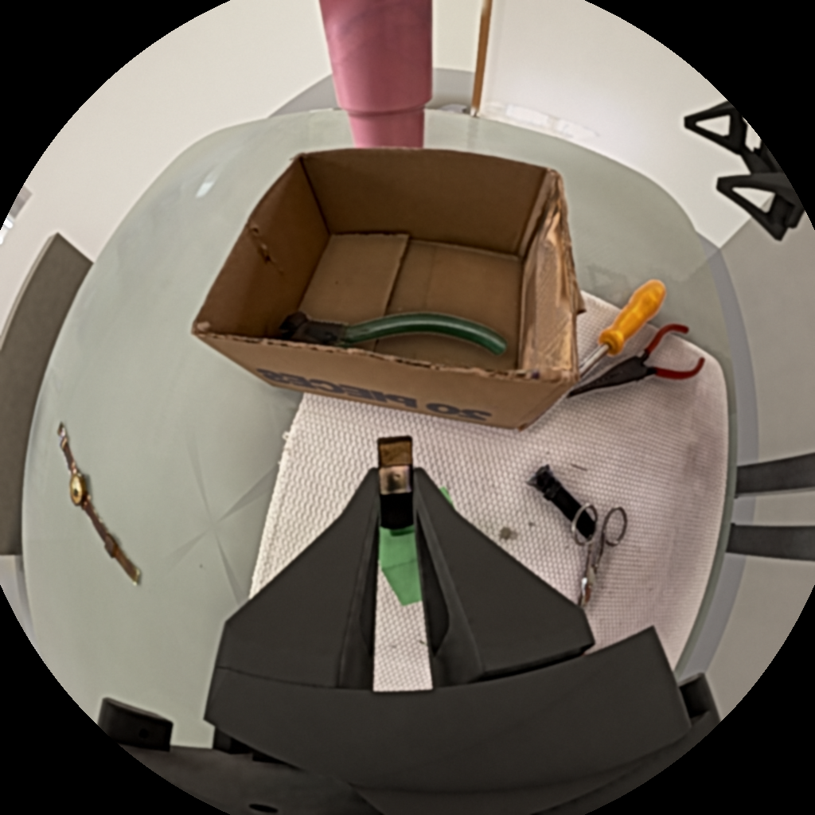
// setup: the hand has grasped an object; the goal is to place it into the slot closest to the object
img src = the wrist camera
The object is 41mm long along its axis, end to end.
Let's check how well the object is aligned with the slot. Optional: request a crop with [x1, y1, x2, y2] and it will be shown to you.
[310, 400, 510, 600]
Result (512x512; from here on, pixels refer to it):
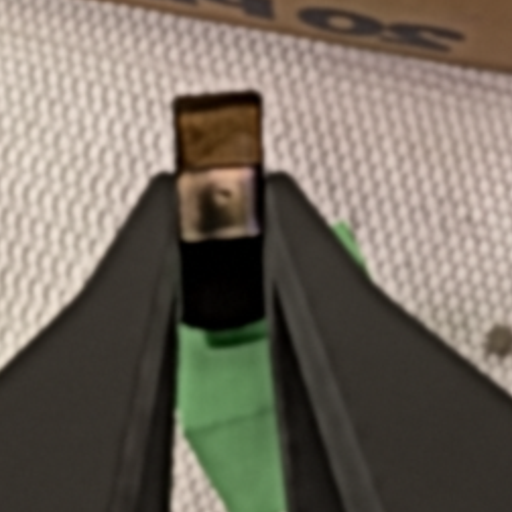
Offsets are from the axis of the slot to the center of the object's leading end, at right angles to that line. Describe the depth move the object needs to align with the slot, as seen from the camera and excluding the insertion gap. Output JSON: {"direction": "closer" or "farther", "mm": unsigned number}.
{"direction": "farther", "mm": 3.7}
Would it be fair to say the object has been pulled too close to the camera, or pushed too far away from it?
pulled
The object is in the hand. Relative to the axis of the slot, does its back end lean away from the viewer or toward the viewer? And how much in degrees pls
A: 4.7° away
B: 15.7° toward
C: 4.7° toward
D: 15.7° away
C
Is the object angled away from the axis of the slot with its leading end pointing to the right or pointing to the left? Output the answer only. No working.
Left
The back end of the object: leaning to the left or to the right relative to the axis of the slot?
Right
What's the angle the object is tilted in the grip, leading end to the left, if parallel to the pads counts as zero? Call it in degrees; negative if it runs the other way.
-1.7
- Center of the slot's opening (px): (269, 320)
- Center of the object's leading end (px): (225, 324)
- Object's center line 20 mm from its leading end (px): (221, 225)
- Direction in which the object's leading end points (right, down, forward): [0.01, 0.92, 0.39]
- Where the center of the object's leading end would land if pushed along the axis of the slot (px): (236, 349)
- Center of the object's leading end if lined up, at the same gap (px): (259, 295)
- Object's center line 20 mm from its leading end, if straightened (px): (185, 227)
